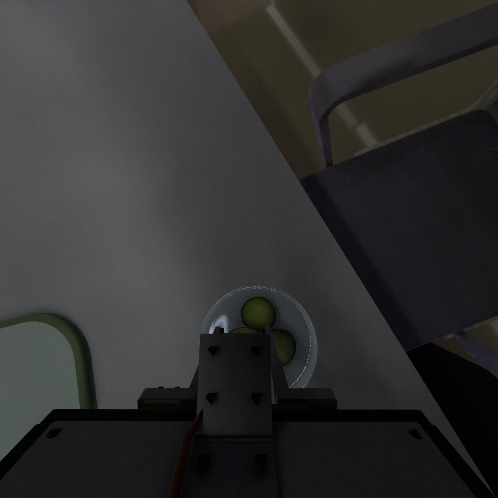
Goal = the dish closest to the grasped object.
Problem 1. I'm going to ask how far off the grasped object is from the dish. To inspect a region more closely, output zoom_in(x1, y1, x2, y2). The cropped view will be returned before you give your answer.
zoom_in(120, 210, 360, 450)
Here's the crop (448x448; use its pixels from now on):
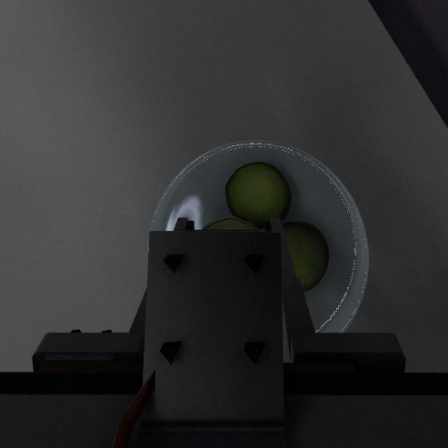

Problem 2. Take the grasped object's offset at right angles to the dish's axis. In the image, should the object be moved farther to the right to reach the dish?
Yes

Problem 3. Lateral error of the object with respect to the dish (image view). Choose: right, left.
Left

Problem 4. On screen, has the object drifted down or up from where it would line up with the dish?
Up

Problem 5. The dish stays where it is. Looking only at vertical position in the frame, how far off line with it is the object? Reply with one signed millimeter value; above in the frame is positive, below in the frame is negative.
+1.1 mm
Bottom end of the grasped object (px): (228, 251)
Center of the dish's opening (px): (255, 253)
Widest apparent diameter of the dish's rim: 226 px
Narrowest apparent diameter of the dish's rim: 213 px
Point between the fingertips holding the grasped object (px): (229, 232)
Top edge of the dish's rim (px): (255, 144)
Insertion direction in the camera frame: [0.07, 0.15, 0.99]
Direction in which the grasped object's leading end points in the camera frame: [0.00, 0.16, 0.99]

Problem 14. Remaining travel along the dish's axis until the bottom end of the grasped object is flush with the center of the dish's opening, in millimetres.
Hard to tell from nearly end-on: roughly 0 to 21 mm. A side view would help.
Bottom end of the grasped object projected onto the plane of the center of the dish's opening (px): (229, 250)
